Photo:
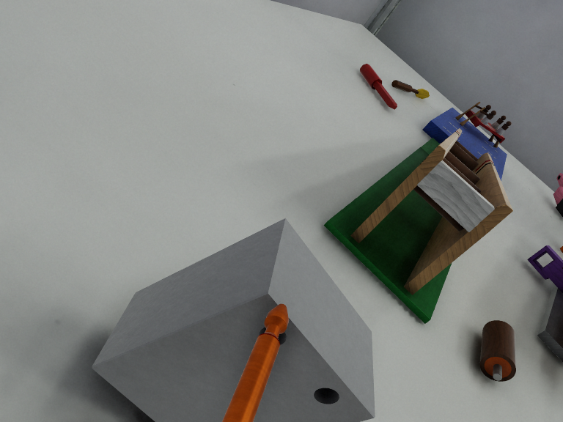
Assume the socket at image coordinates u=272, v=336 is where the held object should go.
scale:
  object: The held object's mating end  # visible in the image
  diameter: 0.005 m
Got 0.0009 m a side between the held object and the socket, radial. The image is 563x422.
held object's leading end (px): (282, 306)
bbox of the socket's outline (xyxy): [259, 326, 286, 345]
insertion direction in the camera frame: [0.14, -0.53, 0.84]
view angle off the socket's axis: 49 degrees
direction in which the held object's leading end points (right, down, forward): [0.25, -0.47, 0.85]
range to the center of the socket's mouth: 11.7 cm
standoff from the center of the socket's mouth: 1.6 mm
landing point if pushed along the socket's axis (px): (283, 301)
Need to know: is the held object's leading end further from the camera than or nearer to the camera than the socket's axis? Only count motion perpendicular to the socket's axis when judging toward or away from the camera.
nearer
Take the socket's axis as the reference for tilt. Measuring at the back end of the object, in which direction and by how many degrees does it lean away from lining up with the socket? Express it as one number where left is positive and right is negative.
+7°
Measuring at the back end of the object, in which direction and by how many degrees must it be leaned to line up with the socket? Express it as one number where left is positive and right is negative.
-7°
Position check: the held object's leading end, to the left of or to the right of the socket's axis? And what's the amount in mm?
0.9 mm right
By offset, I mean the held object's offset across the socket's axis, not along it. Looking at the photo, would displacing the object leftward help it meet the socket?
Yes
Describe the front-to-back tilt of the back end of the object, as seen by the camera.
Leaning toward the camera
